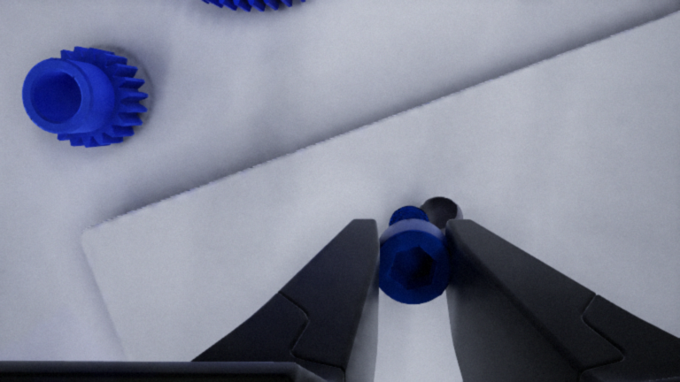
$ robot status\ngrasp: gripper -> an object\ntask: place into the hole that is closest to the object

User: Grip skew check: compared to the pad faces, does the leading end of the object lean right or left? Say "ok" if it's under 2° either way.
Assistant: Right
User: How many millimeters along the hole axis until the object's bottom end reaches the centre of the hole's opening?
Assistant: Unclear from nearly end-on: roughly 0 to 7 mm. A side view would settle it.
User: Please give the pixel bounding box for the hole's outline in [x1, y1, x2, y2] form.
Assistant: [417, 197, 462, 241]
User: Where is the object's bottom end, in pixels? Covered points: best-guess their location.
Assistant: (409, 224)
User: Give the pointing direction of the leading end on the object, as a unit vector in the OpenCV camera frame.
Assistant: [0.08, -0.20, 0.98]
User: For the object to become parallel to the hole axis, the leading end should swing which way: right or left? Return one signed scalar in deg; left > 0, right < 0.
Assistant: -1.9
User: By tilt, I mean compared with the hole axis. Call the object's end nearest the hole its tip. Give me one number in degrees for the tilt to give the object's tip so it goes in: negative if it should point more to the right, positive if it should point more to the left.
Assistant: -1.9°
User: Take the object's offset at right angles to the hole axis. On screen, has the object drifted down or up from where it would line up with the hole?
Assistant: Down
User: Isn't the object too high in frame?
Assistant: No
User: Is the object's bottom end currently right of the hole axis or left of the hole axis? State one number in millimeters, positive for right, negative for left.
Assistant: -6.2
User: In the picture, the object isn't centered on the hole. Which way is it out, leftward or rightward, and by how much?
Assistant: Leftward, 6.2 mm
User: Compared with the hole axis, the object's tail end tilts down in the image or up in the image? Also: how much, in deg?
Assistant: Down, 4.7°
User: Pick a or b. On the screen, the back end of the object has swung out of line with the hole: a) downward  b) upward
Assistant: a
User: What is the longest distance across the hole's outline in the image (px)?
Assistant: 45 px
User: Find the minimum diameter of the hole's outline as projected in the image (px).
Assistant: 44 px
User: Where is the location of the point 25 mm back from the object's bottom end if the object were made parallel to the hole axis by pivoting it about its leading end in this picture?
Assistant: (408, 250)
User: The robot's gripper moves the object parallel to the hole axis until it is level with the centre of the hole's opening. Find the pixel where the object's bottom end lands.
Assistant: (409, 223)
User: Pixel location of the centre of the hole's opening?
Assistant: (439, 219)
